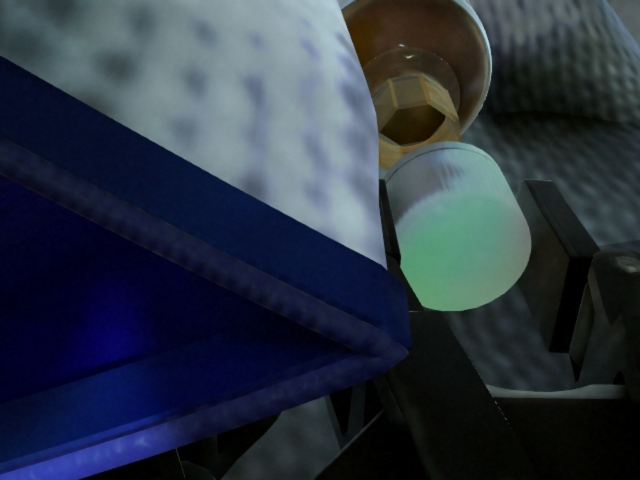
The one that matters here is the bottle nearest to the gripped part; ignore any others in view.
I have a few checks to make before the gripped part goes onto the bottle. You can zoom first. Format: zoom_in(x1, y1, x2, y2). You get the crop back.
zoom_in(300, 10, 600, 310)
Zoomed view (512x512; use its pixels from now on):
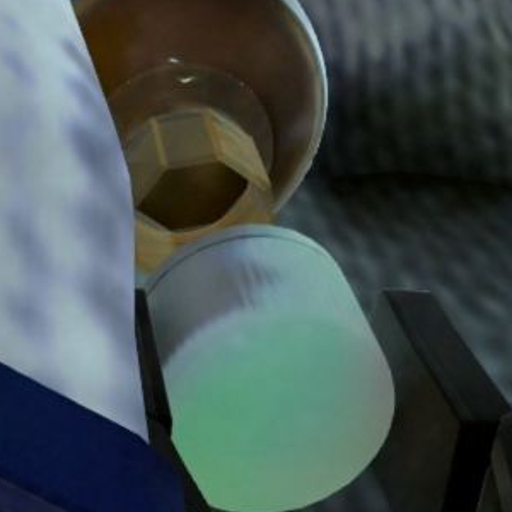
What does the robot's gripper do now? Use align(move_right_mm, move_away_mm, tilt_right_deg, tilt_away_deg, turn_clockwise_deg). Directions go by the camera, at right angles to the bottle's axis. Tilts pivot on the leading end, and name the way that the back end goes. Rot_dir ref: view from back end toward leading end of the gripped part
align(-1.9, 2.2, 1, -4, 0)
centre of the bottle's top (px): (200, 225)
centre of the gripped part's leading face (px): (239, 322)
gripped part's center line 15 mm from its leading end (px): (254, 385)
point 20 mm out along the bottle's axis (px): (214, 280)
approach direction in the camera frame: [0.01, -0.53, 0.85]
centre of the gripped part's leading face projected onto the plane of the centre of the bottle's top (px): (208, 210)
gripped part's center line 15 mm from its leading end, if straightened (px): (254, 379)
